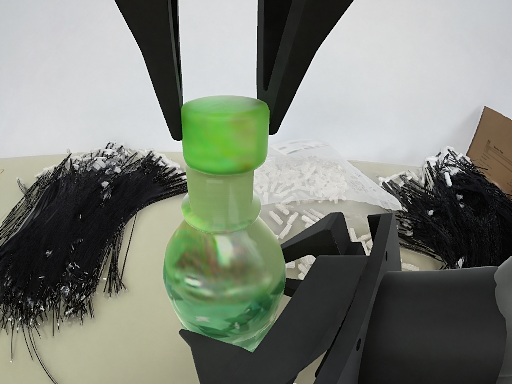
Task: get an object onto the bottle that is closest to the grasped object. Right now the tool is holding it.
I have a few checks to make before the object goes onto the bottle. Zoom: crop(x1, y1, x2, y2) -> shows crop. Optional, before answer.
crop(160, 70, 280, 190)
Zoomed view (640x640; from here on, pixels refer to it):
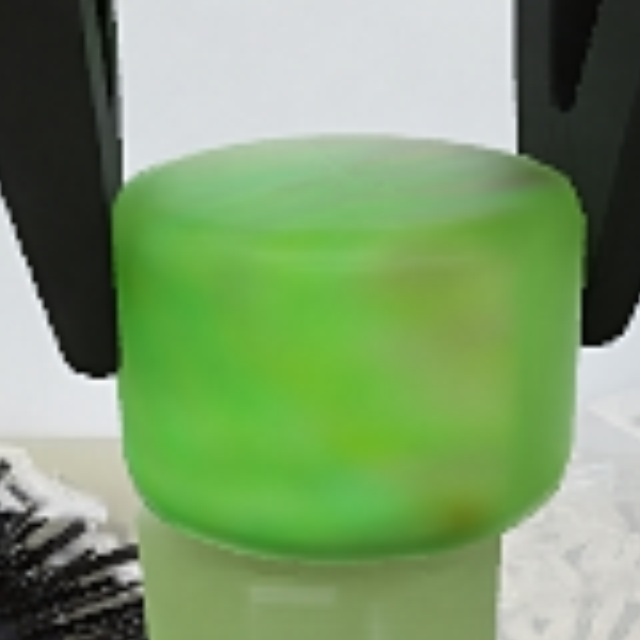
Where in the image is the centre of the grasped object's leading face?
x=348, y=451
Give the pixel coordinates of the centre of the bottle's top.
x=319, y=504
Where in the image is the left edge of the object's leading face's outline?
x=128, y=457
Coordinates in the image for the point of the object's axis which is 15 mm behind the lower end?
x=347, y=237
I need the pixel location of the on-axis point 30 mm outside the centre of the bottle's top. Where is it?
x=323, y=40
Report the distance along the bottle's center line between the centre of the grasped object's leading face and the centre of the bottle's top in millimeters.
1.9 mm
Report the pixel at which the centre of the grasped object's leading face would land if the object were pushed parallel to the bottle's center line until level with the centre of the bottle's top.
x=348, y=475
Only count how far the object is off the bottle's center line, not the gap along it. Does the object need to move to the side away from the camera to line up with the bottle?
No
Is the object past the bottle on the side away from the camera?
Yes
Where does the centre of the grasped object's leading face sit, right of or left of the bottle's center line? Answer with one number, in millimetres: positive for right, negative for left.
1.9
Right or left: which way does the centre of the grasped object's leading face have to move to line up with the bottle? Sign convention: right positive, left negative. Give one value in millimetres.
-1.9
